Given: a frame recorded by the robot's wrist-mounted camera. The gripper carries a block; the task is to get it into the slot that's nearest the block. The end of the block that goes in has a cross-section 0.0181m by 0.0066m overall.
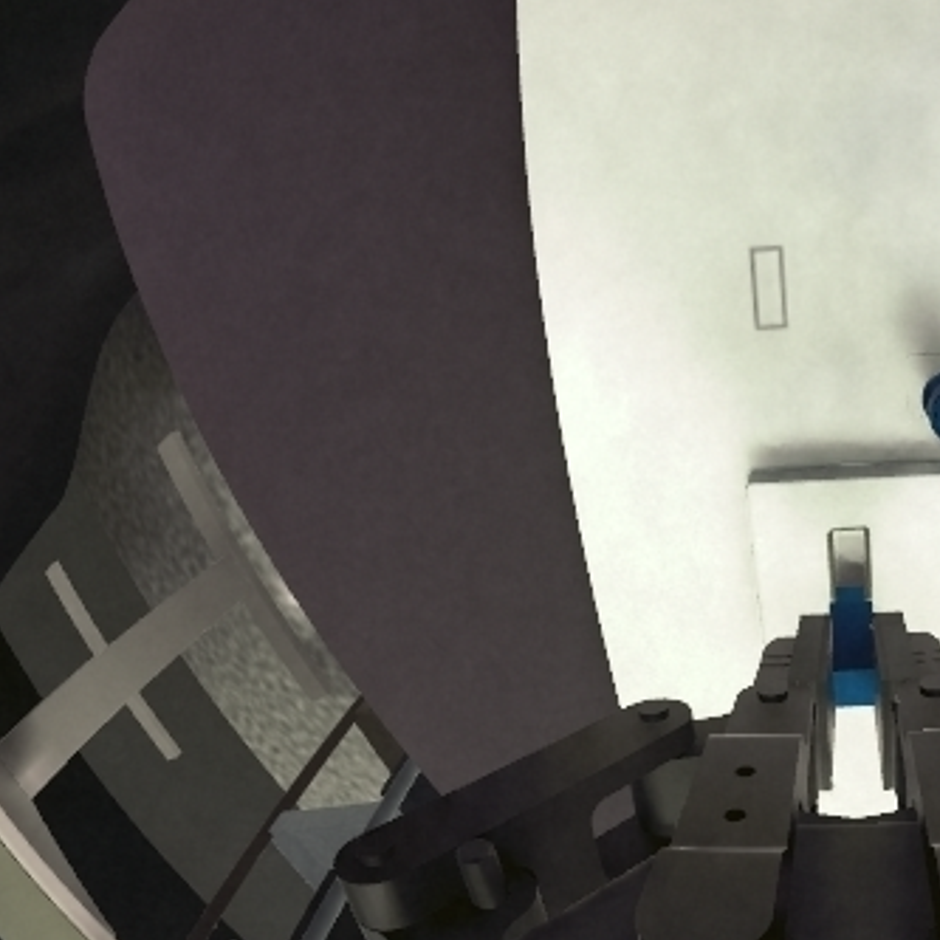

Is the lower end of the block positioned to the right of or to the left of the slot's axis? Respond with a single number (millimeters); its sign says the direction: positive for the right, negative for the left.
0.0
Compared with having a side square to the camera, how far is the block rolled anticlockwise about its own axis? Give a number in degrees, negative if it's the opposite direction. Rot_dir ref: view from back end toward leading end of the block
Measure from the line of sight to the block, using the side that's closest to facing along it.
2
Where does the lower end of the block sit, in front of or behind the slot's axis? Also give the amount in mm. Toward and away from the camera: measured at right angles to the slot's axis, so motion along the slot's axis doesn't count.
0.0 mm
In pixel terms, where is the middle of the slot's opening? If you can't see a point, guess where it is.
(850, 565)
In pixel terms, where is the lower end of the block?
(852, 618)
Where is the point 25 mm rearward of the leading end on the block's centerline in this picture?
(856, 686)
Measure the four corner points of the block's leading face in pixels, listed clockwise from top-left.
(835, 586), (864, 584), (869, 648), (842, 650)
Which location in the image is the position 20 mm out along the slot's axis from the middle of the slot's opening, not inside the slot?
(852, 604)
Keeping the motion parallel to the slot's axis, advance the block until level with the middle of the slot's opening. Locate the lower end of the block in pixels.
(850, 565)
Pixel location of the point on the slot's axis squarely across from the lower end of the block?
(853, 618)
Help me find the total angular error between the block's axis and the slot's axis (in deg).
2°
